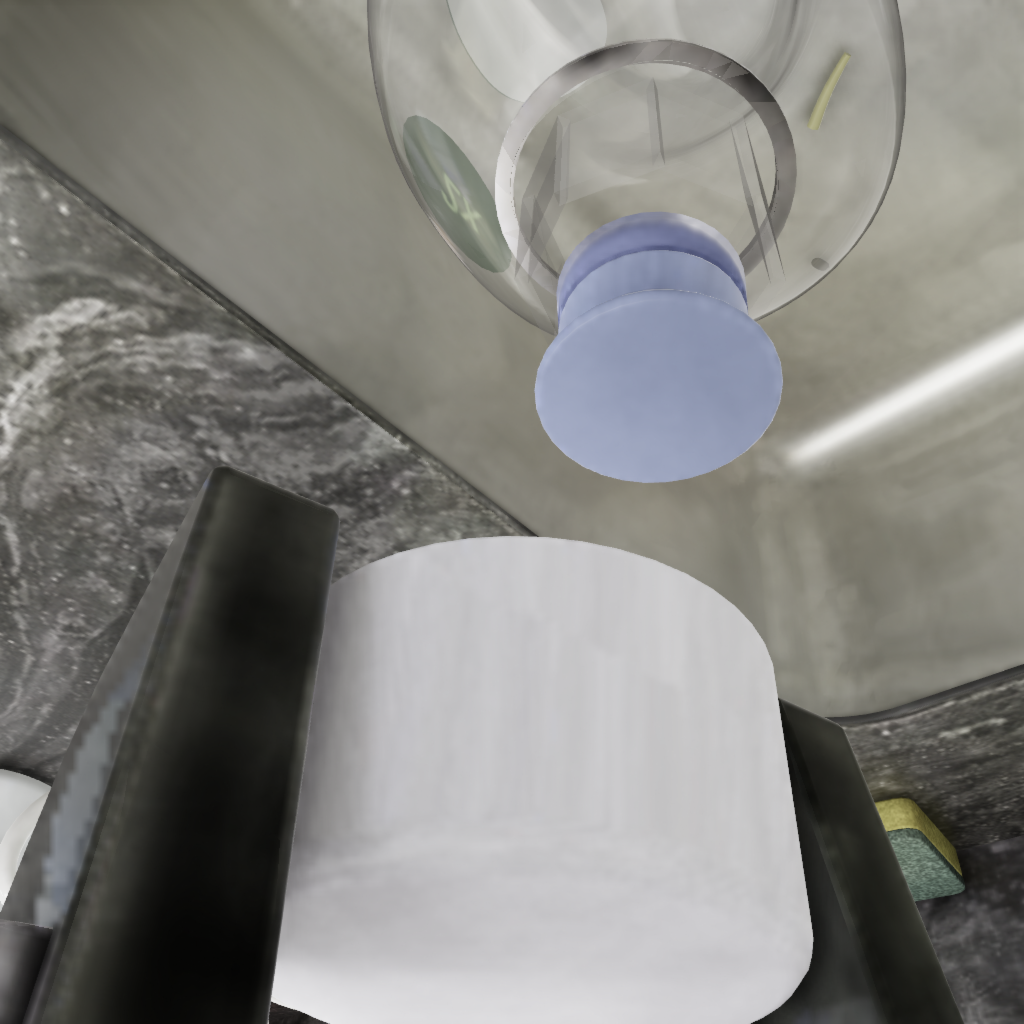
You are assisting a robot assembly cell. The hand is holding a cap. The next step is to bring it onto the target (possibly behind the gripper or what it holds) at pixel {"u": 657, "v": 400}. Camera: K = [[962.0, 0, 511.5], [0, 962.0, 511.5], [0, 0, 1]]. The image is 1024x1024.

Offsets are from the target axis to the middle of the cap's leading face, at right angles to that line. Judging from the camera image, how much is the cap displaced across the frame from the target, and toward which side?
10 mm toward the left
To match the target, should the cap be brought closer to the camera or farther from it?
Closer
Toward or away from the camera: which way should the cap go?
Toward the camera
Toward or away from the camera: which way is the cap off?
Away from the camera
